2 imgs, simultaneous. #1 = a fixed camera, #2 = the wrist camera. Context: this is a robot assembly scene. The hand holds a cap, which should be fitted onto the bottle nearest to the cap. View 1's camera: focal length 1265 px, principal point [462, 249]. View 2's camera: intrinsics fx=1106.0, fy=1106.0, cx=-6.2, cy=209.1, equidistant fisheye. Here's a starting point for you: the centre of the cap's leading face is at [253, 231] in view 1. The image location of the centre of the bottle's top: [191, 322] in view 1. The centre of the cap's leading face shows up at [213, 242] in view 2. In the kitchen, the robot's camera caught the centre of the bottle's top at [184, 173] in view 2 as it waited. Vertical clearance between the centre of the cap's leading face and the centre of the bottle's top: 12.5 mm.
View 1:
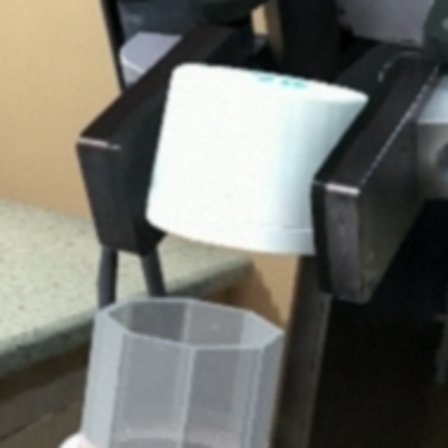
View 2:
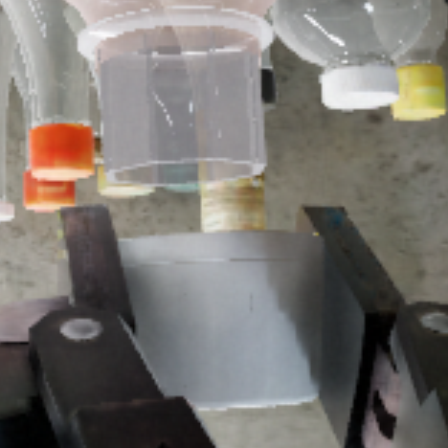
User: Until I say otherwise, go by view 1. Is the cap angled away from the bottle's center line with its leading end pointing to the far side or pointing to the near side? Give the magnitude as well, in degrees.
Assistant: 0.5° to the near side
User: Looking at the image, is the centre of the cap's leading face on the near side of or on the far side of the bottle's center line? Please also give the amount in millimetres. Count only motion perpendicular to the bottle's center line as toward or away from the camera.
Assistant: 11.7 mm to the far side
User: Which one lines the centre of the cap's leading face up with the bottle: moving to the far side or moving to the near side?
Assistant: Near side
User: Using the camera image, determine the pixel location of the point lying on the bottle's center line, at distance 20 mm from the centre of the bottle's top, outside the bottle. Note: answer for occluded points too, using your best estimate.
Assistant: [210, 188]
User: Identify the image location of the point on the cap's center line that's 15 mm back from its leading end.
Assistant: [266, 135]
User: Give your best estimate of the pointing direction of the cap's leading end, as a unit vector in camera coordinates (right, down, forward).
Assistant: [-0.17, 0.97, 0.17]
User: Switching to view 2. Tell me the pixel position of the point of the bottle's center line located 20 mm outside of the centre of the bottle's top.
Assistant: [190, 298]
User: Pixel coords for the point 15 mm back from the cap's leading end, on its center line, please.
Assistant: [216, 345]
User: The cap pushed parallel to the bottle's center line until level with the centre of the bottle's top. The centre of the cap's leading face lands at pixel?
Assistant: [208, 158]
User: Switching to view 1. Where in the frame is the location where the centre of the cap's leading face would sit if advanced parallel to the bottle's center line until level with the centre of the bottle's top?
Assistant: [242, 308]
